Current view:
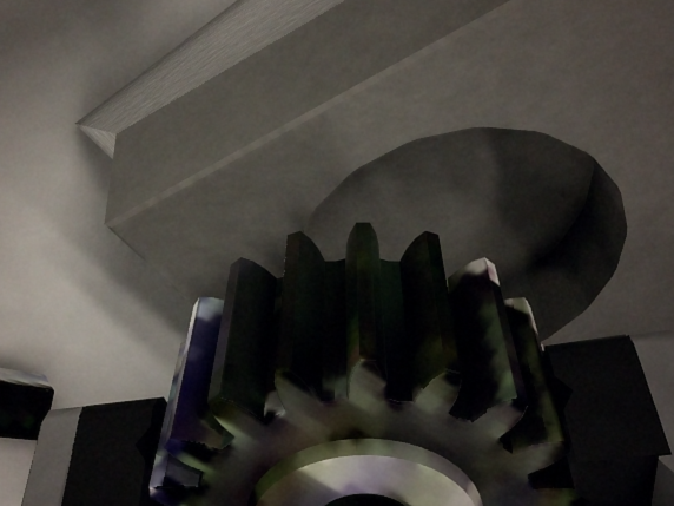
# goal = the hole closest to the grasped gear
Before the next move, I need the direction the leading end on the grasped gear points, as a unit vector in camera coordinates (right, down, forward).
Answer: [0.02, -0.56, 0.83]

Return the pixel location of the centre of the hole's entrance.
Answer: (459, 264)

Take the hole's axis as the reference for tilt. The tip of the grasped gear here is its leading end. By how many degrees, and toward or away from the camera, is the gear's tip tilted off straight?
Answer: 9 degrees, away from the camera.

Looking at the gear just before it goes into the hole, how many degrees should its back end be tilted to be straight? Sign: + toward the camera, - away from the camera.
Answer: -9°

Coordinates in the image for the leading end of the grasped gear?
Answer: (360, 370)

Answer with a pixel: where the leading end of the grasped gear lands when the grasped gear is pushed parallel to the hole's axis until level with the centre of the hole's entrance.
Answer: (344, 274)

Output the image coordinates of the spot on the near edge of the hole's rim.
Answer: (438, 133)

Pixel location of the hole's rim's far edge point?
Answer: (476, 365)

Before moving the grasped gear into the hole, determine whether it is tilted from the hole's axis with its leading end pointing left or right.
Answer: right

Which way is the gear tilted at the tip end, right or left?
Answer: Right

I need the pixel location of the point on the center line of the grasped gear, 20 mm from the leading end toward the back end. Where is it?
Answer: (363, 485)

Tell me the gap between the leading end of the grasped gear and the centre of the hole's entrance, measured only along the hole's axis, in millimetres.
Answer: 19.0 mm

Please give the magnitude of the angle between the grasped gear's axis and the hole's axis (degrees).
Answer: 10 degrees
